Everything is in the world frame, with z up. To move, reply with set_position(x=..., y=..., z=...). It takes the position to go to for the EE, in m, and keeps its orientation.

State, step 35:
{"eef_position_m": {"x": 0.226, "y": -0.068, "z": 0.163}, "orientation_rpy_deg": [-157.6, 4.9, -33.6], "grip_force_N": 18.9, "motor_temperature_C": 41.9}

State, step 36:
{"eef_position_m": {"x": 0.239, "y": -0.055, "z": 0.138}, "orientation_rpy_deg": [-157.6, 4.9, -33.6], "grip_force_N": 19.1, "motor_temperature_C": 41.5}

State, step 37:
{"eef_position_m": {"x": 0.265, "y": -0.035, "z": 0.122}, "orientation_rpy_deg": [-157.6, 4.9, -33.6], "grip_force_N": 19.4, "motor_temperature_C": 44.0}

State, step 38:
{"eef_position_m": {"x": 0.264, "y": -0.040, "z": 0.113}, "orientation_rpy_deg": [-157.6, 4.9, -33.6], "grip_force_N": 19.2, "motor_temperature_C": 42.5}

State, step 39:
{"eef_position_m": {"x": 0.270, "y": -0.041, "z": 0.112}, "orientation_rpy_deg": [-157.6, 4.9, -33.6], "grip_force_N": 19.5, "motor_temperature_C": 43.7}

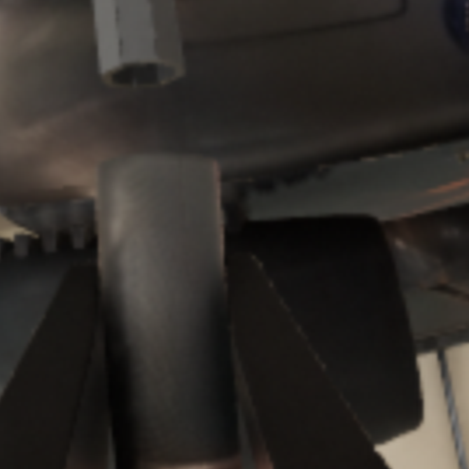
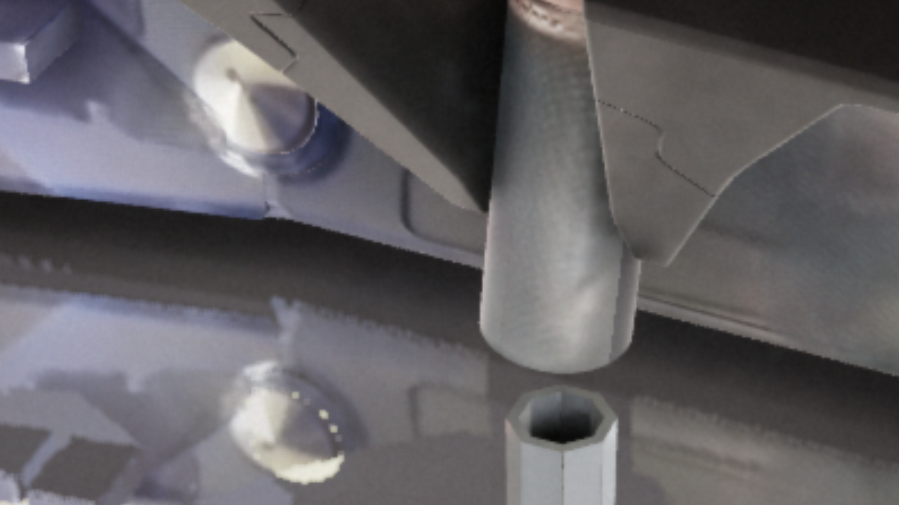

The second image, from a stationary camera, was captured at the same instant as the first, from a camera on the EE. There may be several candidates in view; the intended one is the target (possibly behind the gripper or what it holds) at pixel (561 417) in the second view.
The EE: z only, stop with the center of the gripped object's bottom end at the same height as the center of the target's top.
set_position(x=0.270, y=-0.041, z=0.098)
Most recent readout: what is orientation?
[-157.6, 4.9, -33.6]
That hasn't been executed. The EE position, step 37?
{"x": 0.265, "y": -0.035, "z": 0.122}
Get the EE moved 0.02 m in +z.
set_position(x=0.270, y=-0.041, z=0.132)
